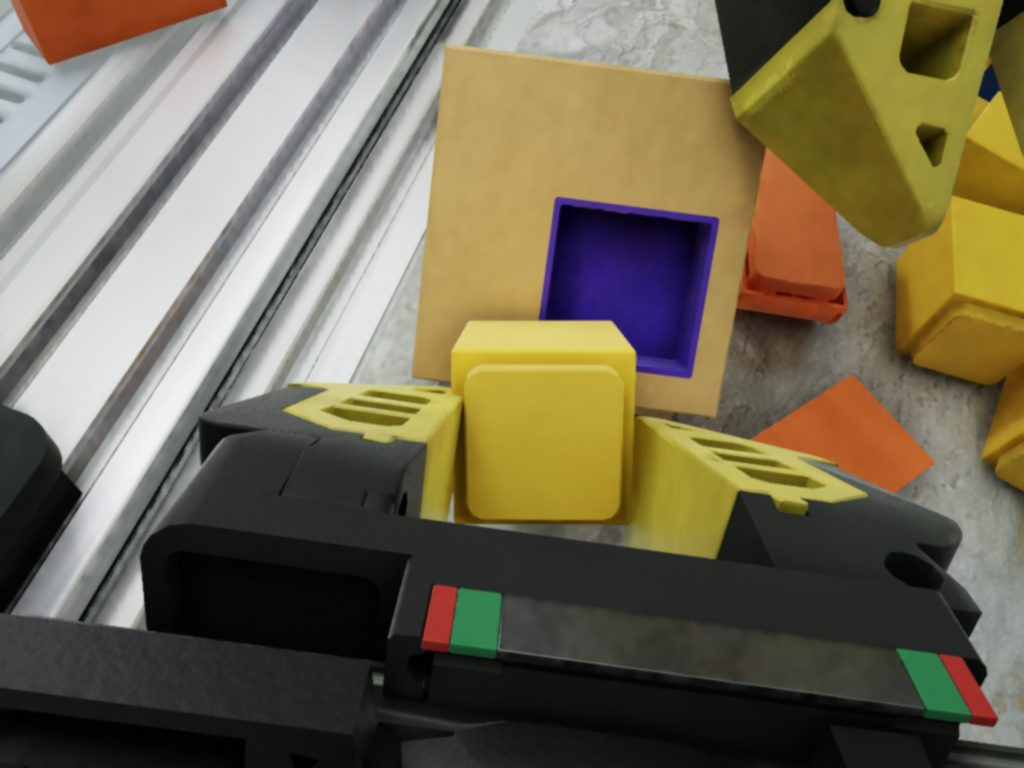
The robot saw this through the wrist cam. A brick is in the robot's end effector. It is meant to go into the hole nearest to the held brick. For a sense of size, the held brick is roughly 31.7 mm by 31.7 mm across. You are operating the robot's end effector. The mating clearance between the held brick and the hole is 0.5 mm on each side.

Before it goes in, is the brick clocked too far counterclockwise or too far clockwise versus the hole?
counterclockwise
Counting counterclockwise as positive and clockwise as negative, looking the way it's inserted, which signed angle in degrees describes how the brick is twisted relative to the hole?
7°
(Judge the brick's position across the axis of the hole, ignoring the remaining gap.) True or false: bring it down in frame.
False
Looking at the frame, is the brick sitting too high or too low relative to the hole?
Too low
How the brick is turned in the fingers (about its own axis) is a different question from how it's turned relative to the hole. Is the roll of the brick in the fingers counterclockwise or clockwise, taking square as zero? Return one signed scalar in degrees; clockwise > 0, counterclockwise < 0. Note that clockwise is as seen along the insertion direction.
-8
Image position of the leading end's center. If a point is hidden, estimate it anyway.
(540, 391)
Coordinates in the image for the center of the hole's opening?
(624, 289)
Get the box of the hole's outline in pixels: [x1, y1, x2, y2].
[540, 203, 712, 372]
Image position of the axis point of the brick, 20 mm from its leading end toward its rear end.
(541, 413)
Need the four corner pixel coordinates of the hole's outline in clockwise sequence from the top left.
(560, 203), (712, 223), (686, 372), (540, 353)
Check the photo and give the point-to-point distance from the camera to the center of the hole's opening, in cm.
17.7 cm
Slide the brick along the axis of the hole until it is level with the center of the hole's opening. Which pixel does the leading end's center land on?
(540, 389)
